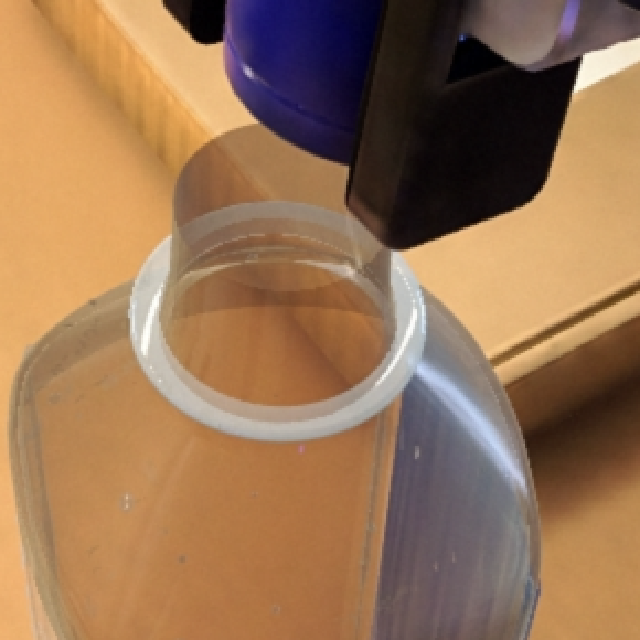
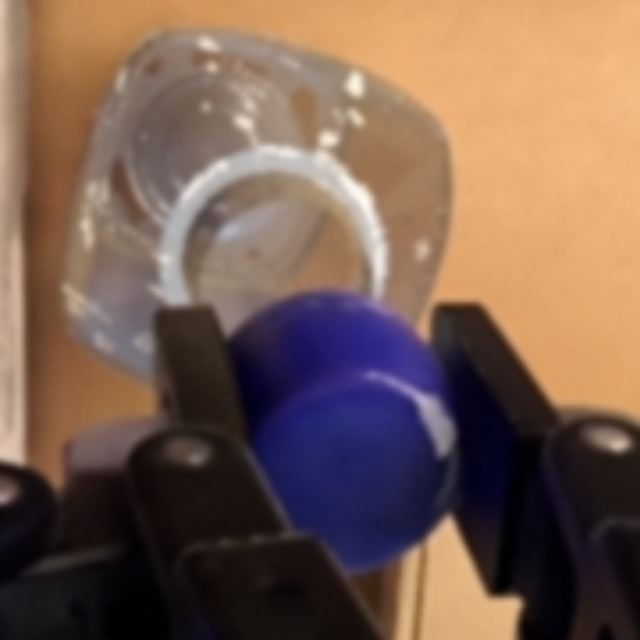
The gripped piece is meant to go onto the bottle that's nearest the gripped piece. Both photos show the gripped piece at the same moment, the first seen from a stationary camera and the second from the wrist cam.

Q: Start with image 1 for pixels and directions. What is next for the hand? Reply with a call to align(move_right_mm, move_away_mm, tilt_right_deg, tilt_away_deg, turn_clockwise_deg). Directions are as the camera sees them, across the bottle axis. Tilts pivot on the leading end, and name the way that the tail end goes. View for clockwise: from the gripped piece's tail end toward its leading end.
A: align(-7.3, -9.8, -8, -12, 0)
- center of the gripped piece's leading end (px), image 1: [362, 87]
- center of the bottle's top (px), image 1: [283, 203]
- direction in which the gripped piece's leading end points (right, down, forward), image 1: [-0.22, 0.64, 0.73]
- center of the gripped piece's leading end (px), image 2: [317, 390]
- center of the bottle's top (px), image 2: [287, 288]
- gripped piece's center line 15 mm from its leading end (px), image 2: [341, 452]
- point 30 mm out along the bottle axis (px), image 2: [315, 343]
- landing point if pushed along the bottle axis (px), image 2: [310, 375]
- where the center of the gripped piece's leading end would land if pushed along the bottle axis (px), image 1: [357, 138]
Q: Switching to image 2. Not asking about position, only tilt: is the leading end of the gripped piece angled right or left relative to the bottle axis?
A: left
